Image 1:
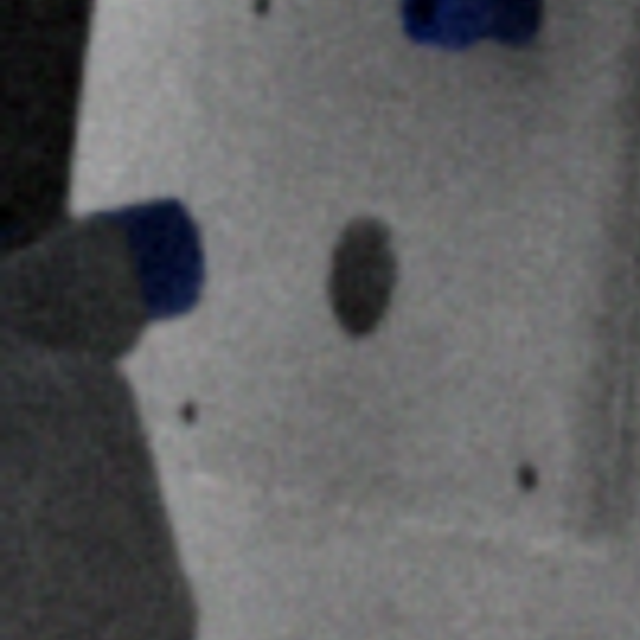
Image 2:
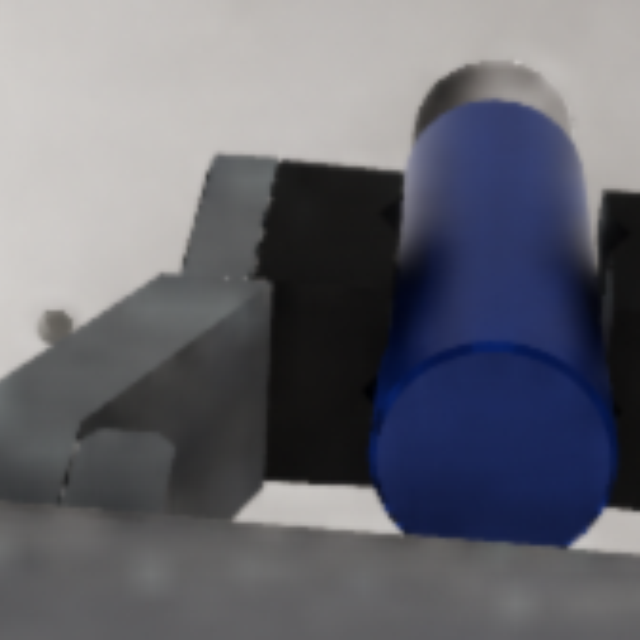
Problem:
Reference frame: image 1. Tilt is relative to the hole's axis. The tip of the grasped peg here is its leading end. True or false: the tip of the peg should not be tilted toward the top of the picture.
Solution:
True

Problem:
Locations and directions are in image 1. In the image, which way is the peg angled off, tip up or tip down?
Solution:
Tip up

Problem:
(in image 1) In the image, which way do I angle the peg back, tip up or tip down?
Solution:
Tip down
